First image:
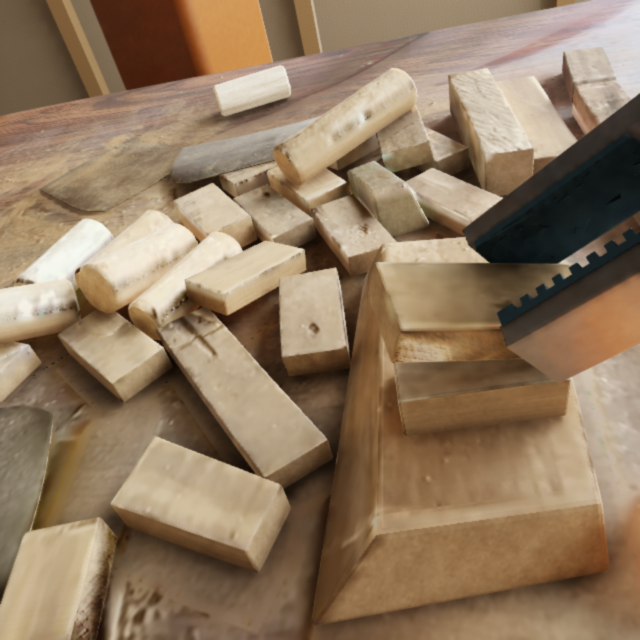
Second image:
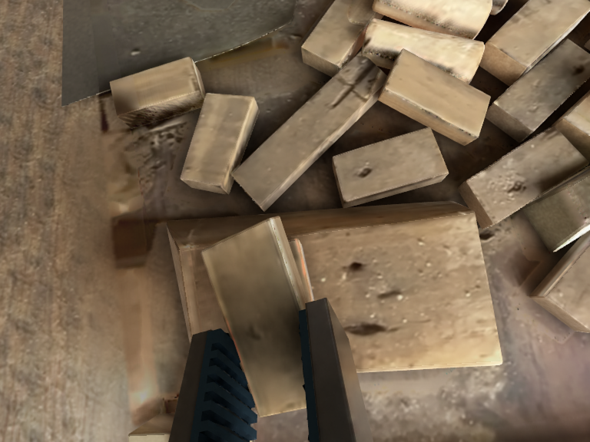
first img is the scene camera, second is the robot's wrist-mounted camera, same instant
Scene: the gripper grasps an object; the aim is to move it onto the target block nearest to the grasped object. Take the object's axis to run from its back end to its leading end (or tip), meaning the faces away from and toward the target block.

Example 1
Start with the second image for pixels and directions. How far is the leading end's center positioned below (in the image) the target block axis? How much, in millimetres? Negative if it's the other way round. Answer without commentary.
0.3
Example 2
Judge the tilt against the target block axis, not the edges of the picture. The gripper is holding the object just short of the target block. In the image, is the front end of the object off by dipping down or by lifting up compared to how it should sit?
up
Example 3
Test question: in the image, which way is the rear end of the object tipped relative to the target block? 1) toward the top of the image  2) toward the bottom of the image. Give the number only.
2
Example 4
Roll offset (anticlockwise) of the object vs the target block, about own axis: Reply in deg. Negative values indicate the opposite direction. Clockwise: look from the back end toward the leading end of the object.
4
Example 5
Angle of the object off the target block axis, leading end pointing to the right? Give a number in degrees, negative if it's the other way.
4
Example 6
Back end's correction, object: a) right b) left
a
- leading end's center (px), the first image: x=474, y=327
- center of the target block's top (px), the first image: x=474, y=357
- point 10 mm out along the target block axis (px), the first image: x=473, y=330
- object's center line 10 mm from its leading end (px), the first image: x=486, y=300
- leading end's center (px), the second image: x=273, y=306
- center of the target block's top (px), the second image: x=277, y=304
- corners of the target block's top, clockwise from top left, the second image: x=233, y=251, x=298, y=236, x=327, y=364, x=254, y=380
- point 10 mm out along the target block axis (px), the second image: x=272, y=305
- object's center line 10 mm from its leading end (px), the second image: x=265, y=318
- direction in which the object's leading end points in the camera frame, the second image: [0.17, -0.07, 0.98]
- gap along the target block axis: 10.6 mm
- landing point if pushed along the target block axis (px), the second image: x=279, y=305
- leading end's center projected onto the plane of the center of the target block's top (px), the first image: x=475, y=355
